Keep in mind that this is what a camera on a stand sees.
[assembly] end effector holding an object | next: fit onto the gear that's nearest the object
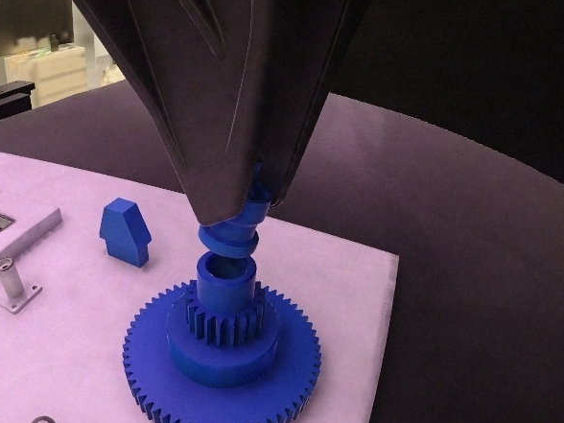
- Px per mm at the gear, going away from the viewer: 2.5
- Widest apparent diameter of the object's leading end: 60 px
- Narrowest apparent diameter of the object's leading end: 32 px
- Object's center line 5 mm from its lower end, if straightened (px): (227, 223)
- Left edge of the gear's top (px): (196, 263)
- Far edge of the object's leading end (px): (227, 225)
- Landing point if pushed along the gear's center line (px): (225, 263)
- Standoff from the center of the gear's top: 7 mm
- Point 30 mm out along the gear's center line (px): (231, 154)
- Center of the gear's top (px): (226, 264)
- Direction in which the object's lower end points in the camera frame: [-0.28, 0.77, 0.58]
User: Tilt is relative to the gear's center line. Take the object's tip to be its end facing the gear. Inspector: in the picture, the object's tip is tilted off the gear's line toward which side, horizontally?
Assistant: Left
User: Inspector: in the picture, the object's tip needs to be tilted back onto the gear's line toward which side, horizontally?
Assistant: Right
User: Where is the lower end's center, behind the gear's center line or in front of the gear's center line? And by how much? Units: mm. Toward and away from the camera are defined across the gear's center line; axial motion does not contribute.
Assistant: 0 mm
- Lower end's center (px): (226, 240)
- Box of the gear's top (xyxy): [196, 246, 256, 285]
